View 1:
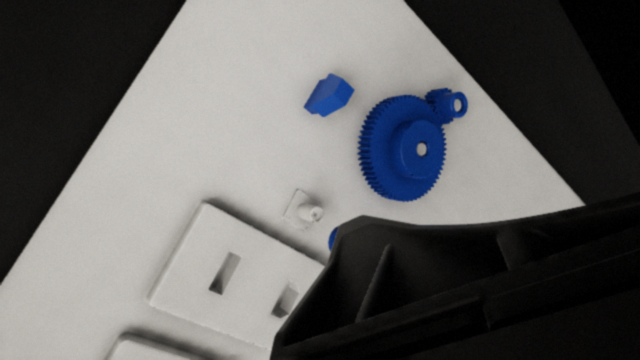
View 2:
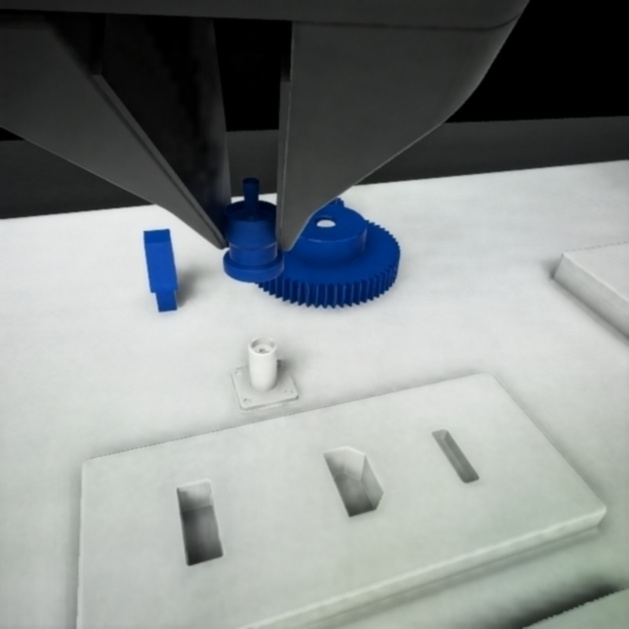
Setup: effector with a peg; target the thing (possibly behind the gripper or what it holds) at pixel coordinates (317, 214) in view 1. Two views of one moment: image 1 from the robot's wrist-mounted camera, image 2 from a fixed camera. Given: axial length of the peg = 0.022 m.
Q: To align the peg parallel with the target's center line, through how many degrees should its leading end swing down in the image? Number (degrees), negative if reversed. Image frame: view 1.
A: -1.8
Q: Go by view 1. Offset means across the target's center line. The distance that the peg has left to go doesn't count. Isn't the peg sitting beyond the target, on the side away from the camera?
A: No
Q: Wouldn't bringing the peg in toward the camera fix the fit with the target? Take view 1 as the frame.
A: No
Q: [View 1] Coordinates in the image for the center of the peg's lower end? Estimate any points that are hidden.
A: (341, 241)
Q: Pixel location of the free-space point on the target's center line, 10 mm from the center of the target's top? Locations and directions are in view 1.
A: (328, 217)
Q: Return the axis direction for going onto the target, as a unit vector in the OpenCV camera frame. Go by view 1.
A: [-0.53, -0.07, 0.84]
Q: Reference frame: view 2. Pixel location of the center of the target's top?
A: (262, 345)
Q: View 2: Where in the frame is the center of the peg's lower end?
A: (253, 268)
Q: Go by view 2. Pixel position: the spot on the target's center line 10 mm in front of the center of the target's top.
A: (261, 317)
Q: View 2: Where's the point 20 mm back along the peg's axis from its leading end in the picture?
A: (250, 187)
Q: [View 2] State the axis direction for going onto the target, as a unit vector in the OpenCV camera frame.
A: [-0.04, 0.80, 0.60]
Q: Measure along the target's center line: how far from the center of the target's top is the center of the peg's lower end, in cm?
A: 3.22 cm
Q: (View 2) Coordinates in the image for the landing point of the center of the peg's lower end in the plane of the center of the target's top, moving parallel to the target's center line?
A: (257, 368)
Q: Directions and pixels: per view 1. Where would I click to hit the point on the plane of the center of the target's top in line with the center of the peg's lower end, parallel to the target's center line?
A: (303, 228)
